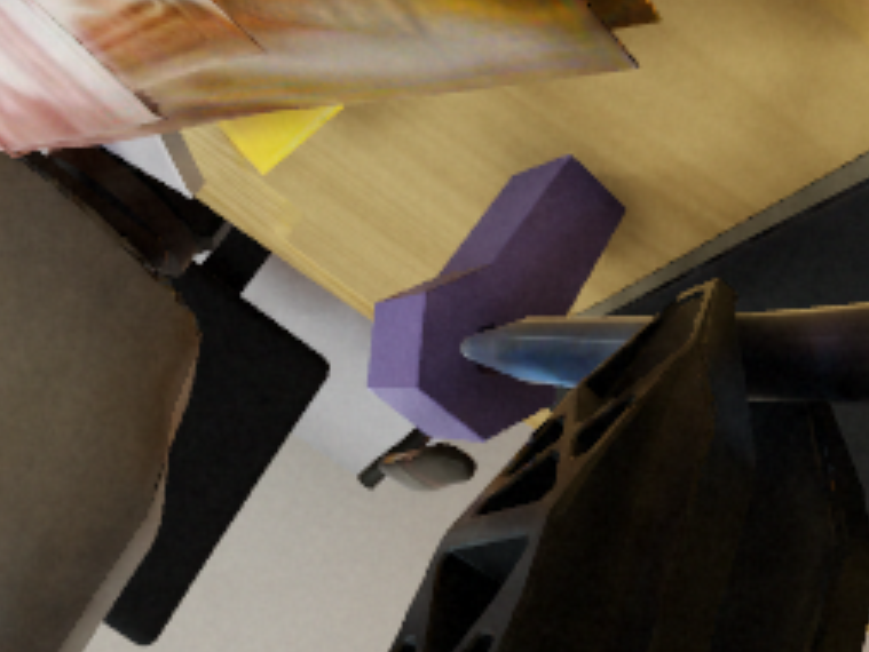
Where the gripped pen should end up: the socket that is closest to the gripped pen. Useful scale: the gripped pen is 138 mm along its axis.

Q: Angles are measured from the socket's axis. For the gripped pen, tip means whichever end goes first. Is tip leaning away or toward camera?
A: away
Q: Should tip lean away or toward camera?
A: toward
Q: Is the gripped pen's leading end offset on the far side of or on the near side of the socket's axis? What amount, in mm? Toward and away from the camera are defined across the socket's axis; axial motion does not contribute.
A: 5 mm to the near side
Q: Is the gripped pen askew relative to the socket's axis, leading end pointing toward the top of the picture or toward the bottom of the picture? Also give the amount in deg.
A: 3° up
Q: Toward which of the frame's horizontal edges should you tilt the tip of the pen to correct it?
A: Toward the bottom edge
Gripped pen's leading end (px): (471, 347)
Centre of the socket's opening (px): (492, 350)
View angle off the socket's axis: 29°
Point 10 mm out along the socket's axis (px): (521, 347)
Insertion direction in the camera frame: [-0.58, 0.12, 0.81]
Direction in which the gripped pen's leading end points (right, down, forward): [-0.55, 0.08, 0.83]
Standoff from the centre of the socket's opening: 2 mm
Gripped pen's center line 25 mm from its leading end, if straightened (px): (548, 340)
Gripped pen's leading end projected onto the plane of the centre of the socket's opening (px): (467, 348)
